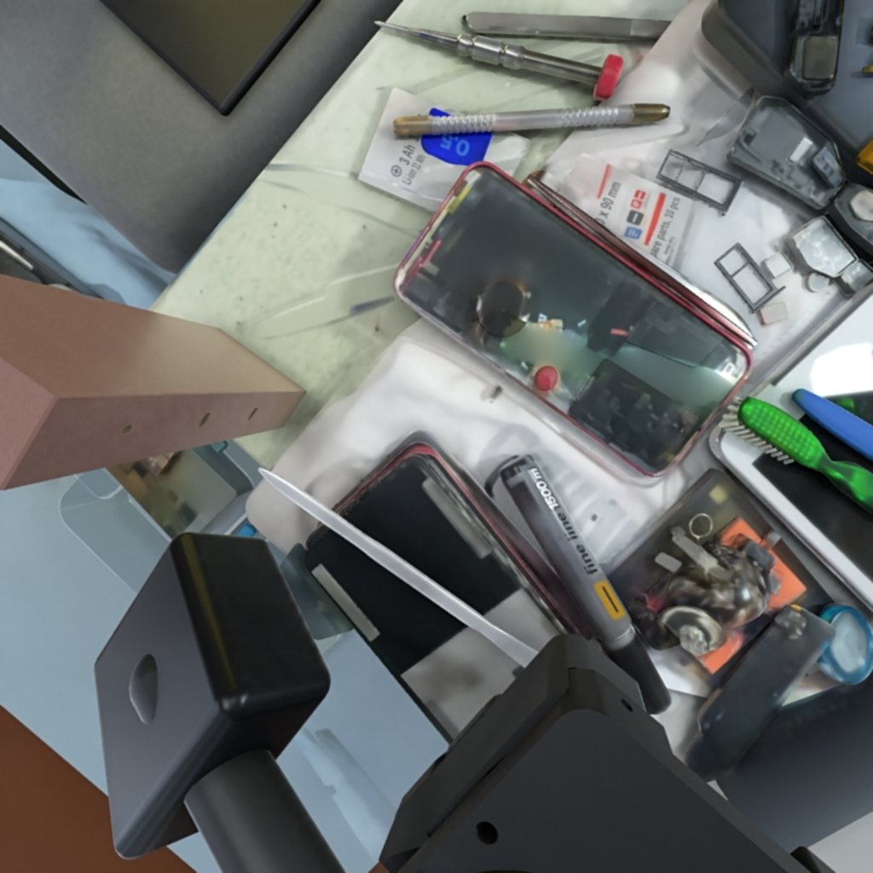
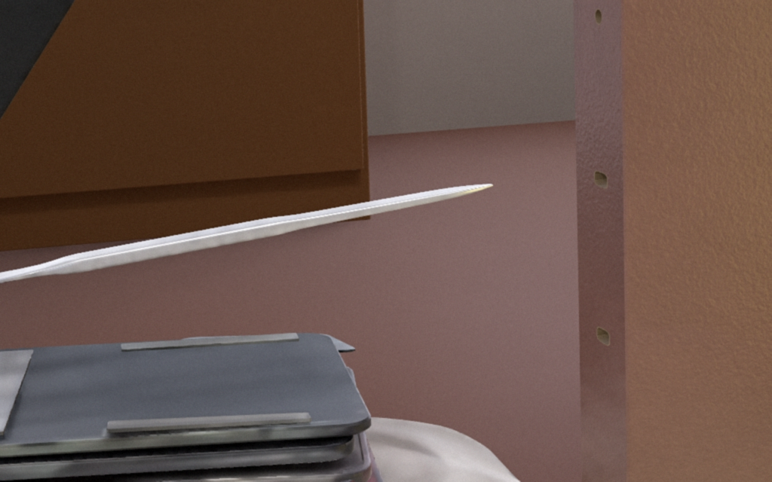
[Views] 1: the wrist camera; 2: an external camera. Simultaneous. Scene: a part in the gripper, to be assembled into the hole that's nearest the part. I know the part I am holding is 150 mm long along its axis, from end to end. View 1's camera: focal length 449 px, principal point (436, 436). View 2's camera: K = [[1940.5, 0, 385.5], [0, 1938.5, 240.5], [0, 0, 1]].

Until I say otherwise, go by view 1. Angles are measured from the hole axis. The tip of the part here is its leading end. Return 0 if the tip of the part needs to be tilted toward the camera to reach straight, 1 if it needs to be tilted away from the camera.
1
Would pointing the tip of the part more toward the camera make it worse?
Yes
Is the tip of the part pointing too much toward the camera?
Yes
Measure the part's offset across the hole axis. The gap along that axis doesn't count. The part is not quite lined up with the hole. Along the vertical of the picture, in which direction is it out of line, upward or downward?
Downward
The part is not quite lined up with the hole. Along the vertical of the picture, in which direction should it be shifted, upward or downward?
Upward
